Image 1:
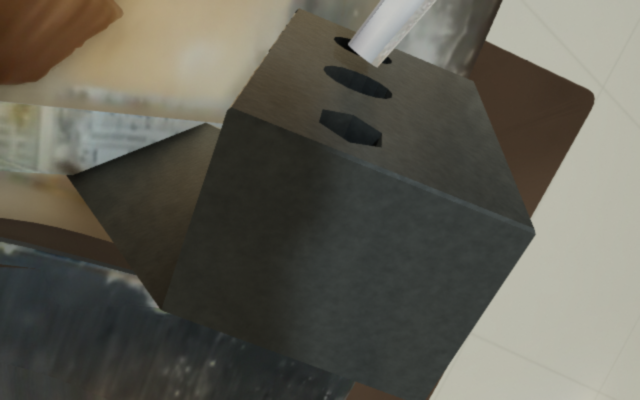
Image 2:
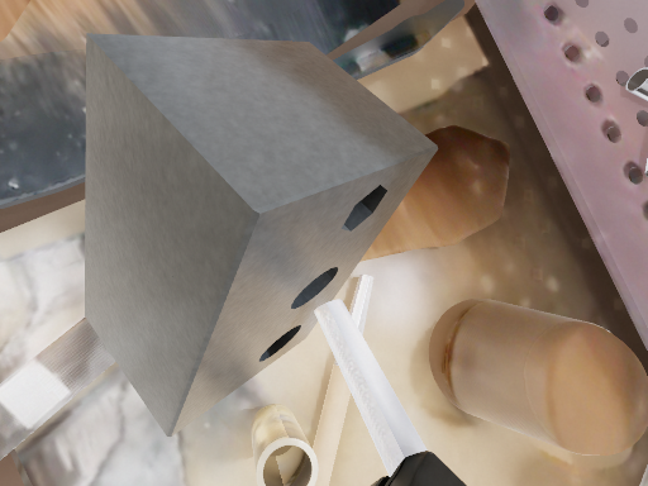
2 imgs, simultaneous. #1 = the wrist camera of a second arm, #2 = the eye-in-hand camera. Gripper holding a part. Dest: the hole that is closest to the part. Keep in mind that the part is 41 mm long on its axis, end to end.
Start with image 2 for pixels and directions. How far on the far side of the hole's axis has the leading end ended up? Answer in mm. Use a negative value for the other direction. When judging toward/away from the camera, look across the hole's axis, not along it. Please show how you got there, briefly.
Image 2: leading end at (327, 305), hole at (315, 288)
Image 1: leading end at (362, 56), hole at (358, 81)
Let g be the gap along the axis, d the offset away from image 2's camera, and s the offset to the right in image 2
s ≈ -0.5 mm
In image 2 it looks 4.1 mm out along the axis: 0.97 g + 0.23 d = 4.1
In image 1 it looks -1.1 mm across the axis (right is positive): -0.72 d - 0.69 s = -1.1
Solving: g = 3.8 mm, d = 2.0 mm
Answer: 2.0
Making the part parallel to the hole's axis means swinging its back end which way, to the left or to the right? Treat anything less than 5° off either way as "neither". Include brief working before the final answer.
Leading end at (327, 305)
20 mm back along its center line: (378, 402)
If it were straight, that would be at (402, 385)
The difference has a component of 29.3 px to the left
At about 5.65 px/mm, that's 29.3 / 5.65 = 5.2 mm
Its back end leans asin(5.2 / 20) = 15° that way, so its leading end points to the right
Answer: right
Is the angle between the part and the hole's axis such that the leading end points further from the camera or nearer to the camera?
further
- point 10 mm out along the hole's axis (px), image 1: (382, 26)
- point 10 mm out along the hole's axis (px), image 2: (350, 326)
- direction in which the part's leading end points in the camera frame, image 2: [-0.43, -0.79, 0.44]
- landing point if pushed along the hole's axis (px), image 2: (315, 291)
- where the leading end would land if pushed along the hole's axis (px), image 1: (353, 76)
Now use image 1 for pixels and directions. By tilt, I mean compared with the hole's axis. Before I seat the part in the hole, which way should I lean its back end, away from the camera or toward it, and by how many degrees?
Toward the camera, by 5 degrees.
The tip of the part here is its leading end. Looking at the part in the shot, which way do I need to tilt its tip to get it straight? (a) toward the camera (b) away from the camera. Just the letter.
b
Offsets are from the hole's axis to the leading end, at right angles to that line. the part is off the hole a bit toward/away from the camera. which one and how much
away, 1.8 mm
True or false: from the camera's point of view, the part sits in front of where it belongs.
False
